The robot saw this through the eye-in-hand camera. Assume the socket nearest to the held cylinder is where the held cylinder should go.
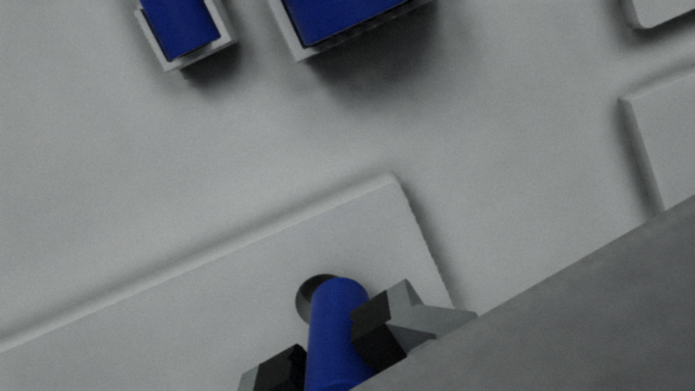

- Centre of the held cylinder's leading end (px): (340, 303)
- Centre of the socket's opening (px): (325, 302)
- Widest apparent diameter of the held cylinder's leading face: 59 px
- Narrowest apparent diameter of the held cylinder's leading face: 53 px
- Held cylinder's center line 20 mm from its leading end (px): (341, 341)
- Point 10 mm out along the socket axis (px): (325, 319)
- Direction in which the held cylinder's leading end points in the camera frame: [-0.02, -0.27, 0.96]
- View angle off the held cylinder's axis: 25.9°
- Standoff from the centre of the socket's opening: 6.3 mm
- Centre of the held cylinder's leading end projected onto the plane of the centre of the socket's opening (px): (340, 293)
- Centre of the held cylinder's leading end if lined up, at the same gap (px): (325, 312)

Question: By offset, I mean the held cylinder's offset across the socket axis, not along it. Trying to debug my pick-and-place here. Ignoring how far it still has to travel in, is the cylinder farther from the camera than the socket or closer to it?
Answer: Closer

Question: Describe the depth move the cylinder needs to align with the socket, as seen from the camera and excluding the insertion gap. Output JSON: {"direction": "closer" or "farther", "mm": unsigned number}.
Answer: {"direction": "farther", "mm": 2.7}

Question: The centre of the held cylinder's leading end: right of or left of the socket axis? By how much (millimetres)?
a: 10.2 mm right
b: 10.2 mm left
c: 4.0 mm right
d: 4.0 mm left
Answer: c

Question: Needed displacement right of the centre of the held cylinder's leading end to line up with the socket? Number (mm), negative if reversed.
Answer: -4.0
